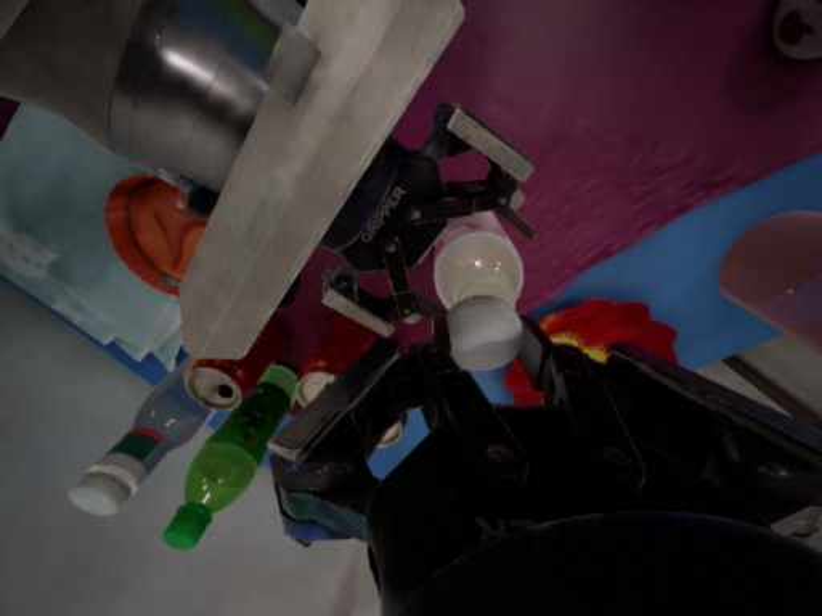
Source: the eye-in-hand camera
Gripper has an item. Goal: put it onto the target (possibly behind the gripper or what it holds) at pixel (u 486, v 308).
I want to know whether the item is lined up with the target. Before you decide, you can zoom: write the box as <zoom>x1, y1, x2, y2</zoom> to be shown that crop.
<zoom>390, 220, 560, 390</zoom>
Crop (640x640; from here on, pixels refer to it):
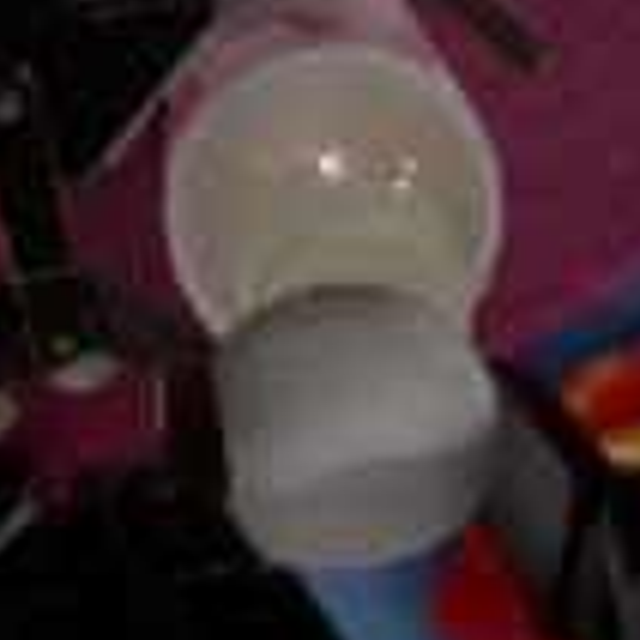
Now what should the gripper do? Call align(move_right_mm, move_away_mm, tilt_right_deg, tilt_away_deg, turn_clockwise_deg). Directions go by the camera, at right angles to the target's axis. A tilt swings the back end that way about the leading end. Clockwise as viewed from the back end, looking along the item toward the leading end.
align(6.1, 7.3, 0, 0, 0)
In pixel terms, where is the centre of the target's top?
[361, 332]
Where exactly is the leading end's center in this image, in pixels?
[339, 407]
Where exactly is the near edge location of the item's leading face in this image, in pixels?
[303, 286]
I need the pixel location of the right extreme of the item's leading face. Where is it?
[482, 371]
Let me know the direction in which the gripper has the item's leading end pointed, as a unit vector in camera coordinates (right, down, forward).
[0.06, -0.47, 0.88]
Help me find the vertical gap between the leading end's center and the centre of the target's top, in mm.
31.8 mm
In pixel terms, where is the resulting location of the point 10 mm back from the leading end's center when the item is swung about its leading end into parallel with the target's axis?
[349, 447]
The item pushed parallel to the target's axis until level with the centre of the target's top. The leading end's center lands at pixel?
[313, 304]
